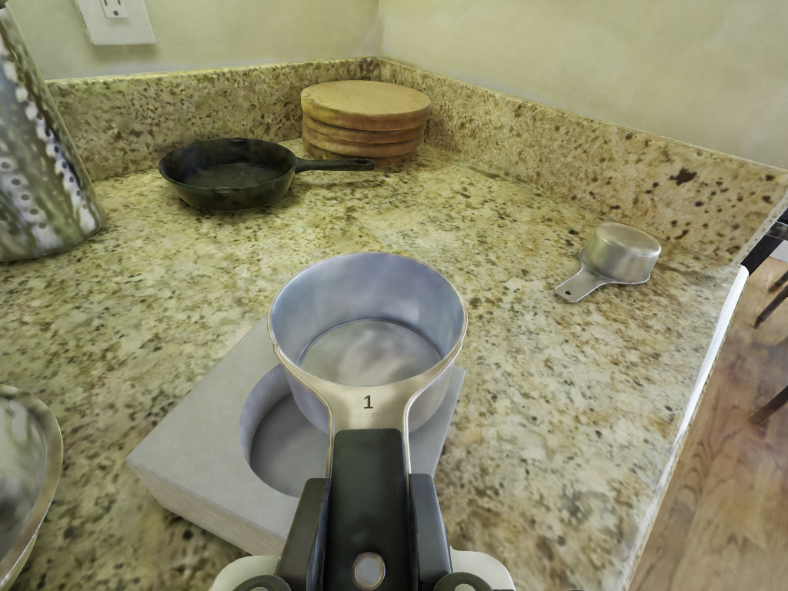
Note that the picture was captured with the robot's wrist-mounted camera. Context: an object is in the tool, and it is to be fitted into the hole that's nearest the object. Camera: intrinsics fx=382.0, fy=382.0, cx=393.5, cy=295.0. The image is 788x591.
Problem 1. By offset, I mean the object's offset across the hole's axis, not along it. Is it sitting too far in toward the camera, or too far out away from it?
Too far out away from it
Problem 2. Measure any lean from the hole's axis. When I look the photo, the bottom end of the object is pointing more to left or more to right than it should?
right
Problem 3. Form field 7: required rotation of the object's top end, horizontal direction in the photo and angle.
Right, 3°
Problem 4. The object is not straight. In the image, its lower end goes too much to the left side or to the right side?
right
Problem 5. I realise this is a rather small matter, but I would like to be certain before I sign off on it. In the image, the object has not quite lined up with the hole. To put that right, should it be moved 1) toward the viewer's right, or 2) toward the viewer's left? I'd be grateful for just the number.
2
